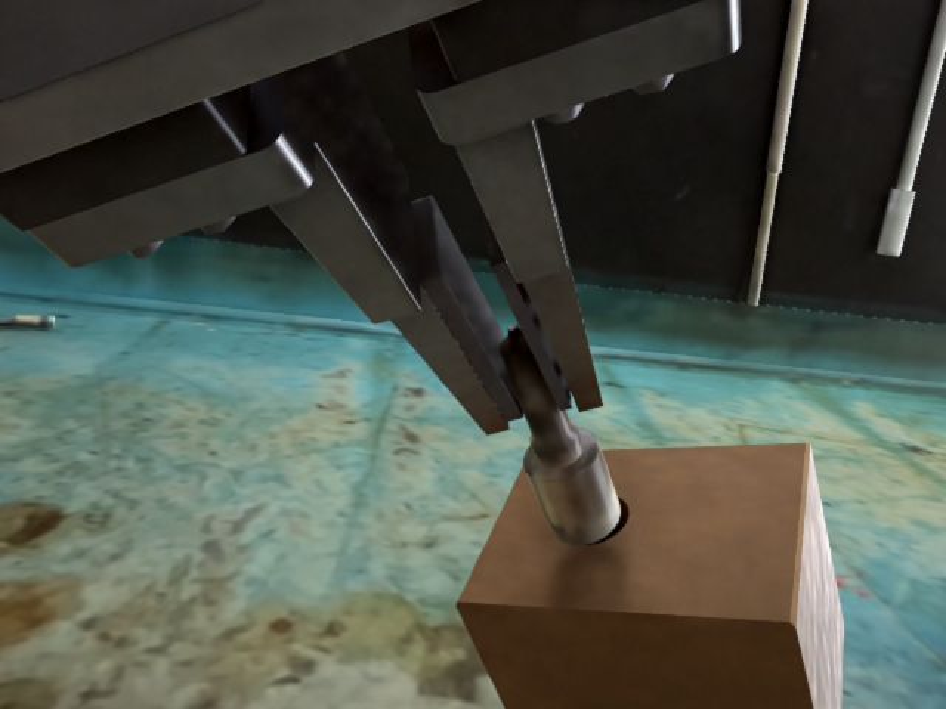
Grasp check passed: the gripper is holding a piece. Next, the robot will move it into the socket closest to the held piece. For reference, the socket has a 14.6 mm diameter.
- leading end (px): (584, 517)
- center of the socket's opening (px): (592, 518)
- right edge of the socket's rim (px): (628, 506)
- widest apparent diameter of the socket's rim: 75 px
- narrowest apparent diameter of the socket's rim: 49 px
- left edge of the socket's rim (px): (556, 530)
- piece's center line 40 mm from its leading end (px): (521, 351)
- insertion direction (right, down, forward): [0.33, 0.83, 0.45]
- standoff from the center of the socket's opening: 5.8 mm
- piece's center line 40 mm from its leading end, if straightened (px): (520, 336)
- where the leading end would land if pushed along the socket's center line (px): (592, 539)
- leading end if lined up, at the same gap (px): (584, 496)
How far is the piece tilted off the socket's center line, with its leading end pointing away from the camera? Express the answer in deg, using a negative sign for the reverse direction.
7
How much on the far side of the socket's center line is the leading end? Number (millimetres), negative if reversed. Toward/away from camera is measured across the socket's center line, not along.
-5.9
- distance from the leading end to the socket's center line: 6.1 mm
